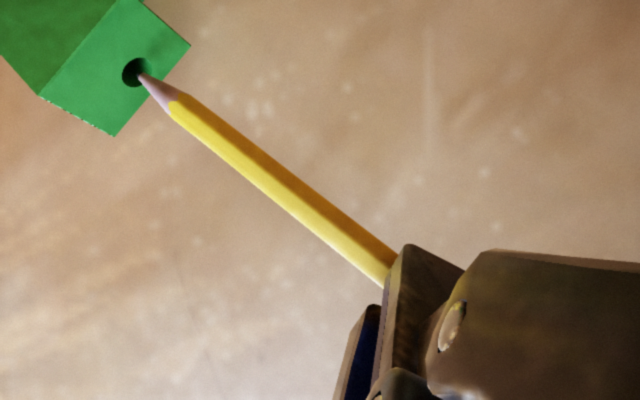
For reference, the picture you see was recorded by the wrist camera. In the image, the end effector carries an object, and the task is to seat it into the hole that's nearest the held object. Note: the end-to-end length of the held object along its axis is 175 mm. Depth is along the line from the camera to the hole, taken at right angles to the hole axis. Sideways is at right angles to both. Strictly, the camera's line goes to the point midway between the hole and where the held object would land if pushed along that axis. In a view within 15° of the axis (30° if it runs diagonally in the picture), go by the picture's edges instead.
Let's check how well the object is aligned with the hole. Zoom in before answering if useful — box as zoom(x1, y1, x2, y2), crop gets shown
zoom(90, 30, 220, 160)
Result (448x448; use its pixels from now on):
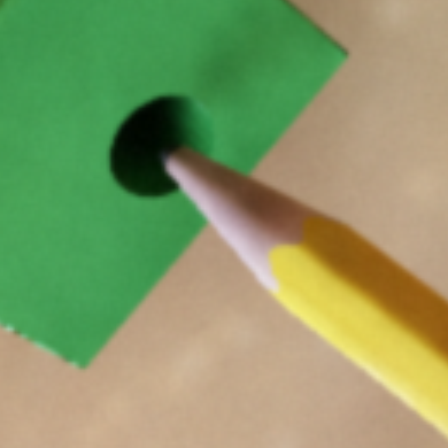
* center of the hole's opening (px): (163, 146)
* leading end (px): (168, 151)
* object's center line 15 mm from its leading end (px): (301, 256)
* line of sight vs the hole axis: 45°
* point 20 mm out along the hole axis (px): (323, 299)
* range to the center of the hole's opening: 17.2 cm
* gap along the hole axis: 3 mm
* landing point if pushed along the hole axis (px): (147, 131)
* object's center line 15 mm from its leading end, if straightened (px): (289, 266)
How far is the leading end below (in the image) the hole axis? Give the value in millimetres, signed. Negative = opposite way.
0
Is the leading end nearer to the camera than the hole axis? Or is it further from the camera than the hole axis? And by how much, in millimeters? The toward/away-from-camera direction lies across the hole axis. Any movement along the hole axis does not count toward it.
nearer, 2 mm
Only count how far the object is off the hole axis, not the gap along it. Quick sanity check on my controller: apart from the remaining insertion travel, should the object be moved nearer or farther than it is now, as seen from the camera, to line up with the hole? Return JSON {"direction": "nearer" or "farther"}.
{"direction": "farther"}
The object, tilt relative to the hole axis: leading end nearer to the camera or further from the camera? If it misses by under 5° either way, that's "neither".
neither
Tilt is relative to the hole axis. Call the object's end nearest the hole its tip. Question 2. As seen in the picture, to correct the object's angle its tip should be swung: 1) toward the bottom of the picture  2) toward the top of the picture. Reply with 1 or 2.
2
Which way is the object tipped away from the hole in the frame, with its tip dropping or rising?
dropping
